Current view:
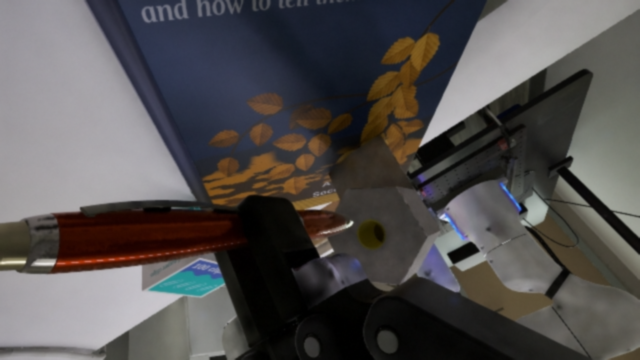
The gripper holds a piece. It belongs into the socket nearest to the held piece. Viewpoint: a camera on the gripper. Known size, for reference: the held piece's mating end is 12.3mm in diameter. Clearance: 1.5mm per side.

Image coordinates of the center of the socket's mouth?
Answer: (371, 234)
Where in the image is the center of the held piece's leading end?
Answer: (350, 222)
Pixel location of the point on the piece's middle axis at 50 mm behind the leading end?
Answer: (296, 225)
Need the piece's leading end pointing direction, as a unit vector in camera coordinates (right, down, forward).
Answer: [0.52, 0.09, 0.85]
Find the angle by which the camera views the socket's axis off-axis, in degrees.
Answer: 22 degrees
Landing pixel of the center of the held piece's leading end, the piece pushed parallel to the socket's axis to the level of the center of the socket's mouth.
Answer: (360, 220)
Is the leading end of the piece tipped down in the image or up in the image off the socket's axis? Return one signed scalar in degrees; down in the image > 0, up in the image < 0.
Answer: 1
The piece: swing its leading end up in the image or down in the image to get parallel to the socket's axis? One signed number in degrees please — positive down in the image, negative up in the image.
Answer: -1
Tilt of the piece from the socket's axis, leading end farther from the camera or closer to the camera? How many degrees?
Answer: 0 degrees
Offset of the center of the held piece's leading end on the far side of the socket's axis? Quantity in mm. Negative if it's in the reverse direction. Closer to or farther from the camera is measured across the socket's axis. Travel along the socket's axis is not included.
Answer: 4.6
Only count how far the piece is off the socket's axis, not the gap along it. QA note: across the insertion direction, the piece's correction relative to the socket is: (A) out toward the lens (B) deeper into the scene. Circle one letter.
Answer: A
